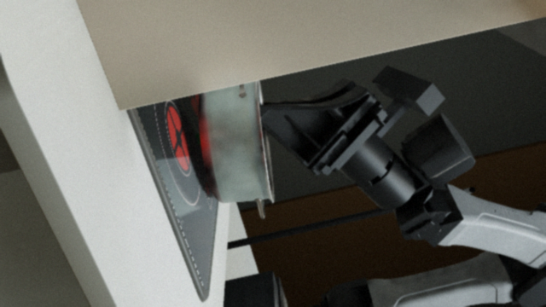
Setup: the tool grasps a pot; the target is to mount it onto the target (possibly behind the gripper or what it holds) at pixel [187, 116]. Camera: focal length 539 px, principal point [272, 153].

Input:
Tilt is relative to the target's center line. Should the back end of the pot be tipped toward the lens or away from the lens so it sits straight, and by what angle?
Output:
Toward the lens, 2°

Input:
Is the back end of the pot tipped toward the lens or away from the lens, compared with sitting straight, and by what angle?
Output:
Away from the lens, 2°

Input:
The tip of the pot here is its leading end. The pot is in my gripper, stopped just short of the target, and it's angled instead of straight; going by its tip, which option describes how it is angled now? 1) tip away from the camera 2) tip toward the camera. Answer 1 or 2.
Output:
2

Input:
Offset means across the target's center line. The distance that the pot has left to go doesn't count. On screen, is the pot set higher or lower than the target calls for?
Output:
lower

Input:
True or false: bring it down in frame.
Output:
False

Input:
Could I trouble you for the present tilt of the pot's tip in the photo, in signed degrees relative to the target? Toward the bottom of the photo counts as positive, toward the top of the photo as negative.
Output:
-6°

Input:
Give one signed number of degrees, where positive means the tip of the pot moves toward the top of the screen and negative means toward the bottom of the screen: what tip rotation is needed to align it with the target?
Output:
-6

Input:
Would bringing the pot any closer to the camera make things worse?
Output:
No

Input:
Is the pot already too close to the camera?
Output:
No

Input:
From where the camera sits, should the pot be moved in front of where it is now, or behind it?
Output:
in front
